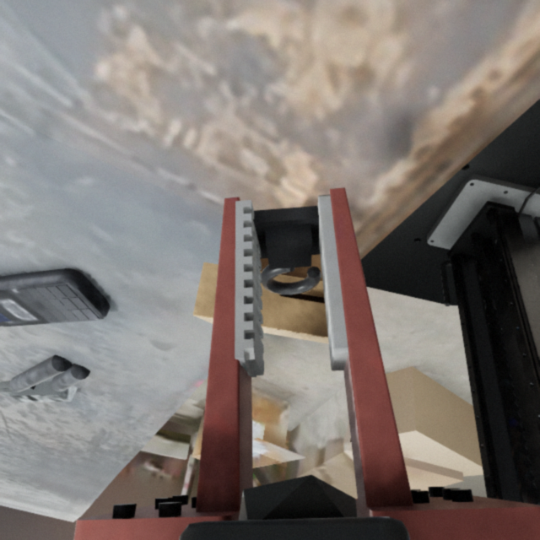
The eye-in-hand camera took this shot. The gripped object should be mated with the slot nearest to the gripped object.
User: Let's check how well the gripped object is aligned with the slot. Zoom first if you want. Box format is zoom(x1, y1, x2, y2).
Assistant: zoom(180, 180, 340, 340)
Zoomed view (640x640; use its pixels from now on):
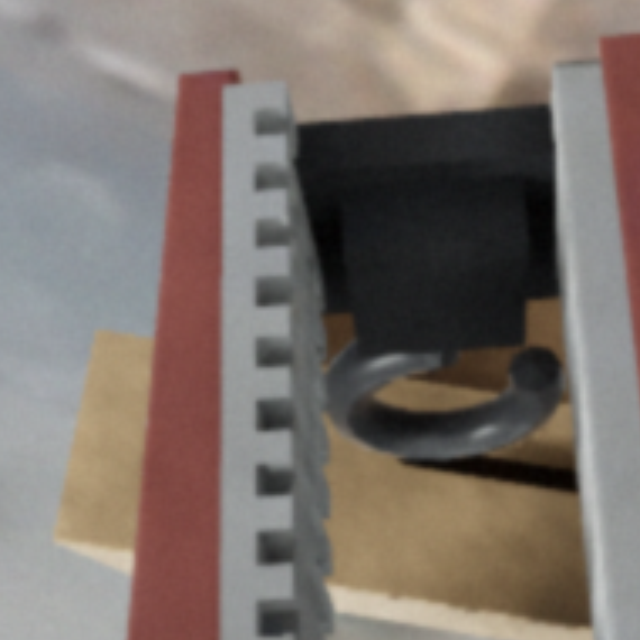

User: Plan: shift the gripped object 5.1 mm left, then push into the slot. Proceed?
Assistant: No. That move goes the wrong way. Swing the gripped object's back end 18 degrees toward the bottom of the picture, pivoting on its leading end. Turn it 13 degrees clockwise, as seen from its back end. Shift the gripped object 5.1 mm right. Then guide it straight in.

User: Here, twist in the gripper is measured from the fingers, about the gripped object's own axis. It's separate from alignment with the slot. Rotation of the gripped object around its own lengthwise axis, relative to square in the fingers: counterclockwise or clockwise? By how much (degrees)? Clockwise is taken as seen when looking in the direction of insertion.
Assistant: 1 degree counterclockwise

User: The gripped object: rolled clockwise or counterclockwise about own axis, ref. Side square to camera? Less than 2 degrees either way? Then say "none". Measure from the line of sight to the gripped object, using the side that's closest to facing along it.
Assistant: none

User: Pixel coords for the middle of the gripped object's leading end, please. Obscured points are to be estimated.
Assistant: (445, 446)

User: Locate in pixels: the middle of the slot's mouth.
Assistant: (500, 452)

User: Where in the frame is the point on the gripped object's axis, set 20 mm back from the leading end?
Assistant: (438, 330)

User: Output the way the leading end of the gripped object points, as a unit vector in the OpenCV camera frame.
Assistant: [0.07, 0.49, 0.87]

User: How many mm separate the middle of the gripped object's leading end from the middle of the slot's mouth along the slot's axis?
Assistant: Hard to tell when looking along the axis: probably 0 to 16 mm. A look from the side would settle it.

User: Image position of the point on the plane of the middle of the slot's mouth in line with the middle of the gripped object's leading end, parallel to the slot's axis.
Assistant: (444, 455)

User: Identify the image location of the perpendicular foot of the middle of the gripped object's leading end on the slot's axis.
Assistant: (502, 444)
